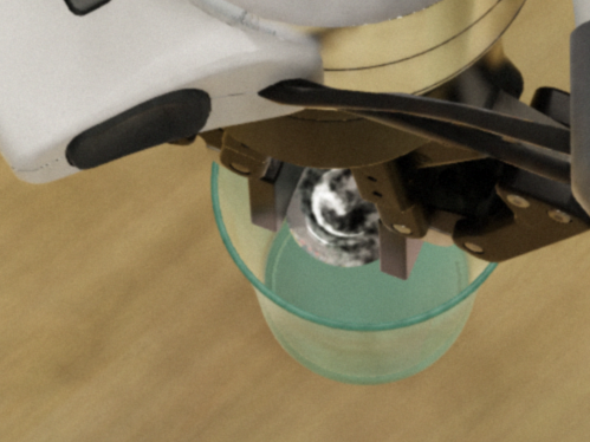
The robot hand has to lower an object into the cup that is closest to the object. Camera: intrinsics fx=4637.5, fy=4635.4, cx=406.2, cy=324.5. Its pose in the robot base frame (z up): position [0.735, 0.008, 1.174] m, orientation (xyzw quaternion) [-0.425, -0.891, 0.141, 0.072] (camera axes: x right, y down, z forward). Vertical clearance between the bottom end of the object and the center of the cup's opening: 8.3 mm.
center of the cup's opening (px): x=366, y=181
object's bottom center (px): x=348, y=207
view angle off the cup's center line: 19.9°
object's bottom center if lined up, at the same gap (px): x=366, y=170
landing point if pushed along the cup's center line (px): x=348, y=218

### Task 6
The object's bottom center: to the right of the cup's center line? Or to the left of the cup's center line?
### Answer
left

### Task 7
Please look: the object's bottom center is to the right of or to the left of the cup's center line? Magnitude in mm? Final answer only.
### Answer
5 mm left

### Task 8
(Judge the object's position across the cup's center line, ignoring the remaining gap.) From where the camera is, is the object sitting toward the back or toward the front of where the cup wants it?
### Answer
front

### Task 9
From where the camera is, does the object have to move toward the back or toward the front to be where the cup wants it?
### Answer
back

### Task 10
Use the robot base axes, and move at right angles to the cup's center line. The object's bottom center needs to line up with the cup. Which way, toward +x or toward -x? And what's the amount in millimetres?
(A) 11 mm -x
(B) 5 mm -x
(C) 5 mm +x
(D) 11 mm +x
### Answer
A

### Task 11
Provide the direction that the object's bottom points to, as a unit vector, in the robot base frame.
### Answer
[-0.01, 0.02, -1.00]

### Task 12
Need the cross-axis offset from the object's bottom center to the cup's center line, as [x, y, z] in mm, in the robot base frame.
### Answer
[-10.6, -2.5, 0.0]
